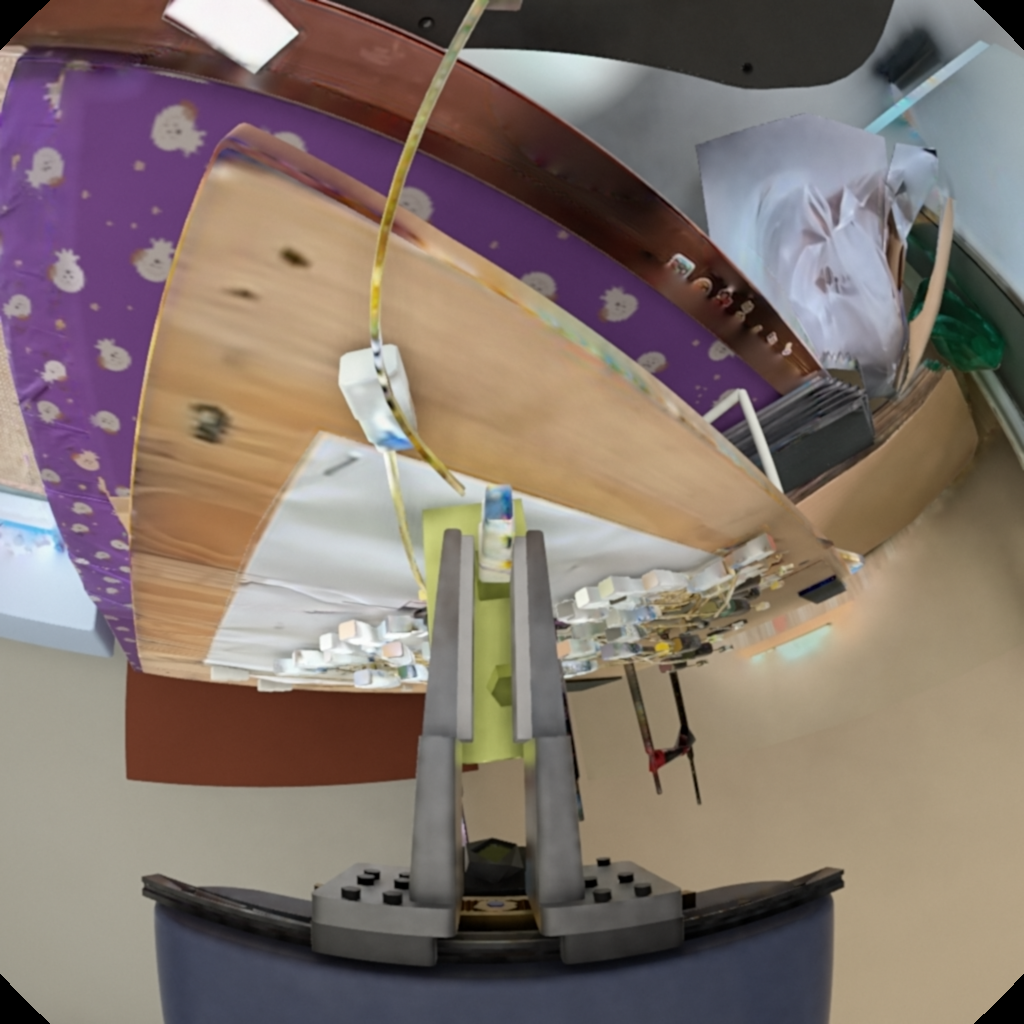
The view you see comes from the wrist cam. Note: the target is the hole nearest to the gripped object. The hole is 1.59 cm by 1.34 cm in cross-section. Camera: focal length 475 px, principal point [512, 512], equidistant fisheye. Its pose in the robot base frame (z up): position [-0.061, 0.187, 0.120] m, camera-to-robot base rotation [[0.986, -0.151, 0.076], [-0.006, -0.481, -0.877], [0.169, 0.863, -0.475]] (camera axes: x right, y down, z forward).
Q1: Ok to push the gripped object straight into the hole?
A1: No. Tilt the gripped object's back end 4° left and 4° closer to the camera, pivoting on its leading end. Turn it 5° counterclockwise, as seen from its back end. Then guide it straight in.

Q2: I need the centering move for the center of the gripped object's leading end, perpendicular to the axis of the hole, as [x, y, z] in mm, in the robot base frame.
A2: [0.1, 0.0, 0.0]

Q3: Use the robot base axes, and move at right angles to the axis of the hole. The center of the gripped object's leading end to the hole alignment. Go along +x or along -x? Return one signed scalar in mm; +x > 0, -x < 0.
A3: +0.1

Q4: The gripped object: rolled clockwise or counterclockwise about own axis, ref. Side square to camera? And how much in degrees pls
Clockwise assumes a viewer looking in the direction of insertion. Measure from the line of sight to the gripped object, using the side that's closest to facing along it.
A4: counterclockwise, 5°

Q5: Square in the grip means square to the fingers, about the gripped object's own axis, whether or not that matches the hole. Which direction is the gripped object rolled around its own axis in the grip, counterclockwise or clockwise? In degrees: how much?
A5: counterclockwise, 1°

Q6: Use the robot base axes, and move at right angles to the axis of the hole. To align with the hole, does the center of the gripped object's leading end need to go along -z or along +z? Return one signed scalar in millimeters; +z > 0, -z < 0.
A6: 0.0

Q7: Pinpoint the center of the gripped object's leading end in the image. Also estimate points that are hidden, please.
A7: [494, 564]

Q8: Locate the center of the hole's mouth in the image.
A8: [496, 573]

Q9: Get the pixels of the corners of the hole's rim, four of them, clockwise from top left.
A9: [470, 551], [515, 545], [522, 596], [475, 601]

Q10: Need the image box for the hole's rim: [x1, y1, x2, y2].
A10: [470, 545, 522, 601]

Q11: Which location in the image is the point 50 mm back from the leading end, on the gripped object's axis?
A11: [503, 443]

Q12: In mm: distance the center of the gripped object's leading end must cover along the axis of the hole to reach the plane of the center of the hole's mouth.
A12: 6.8 mm

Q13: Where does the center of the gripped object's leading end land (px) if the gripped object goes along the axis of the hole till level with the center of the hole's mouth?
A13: [495, 573]

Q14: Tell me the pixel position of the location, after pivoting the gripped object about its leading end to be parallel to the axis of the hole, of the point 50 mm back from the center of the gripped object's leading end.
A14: [484, 460]
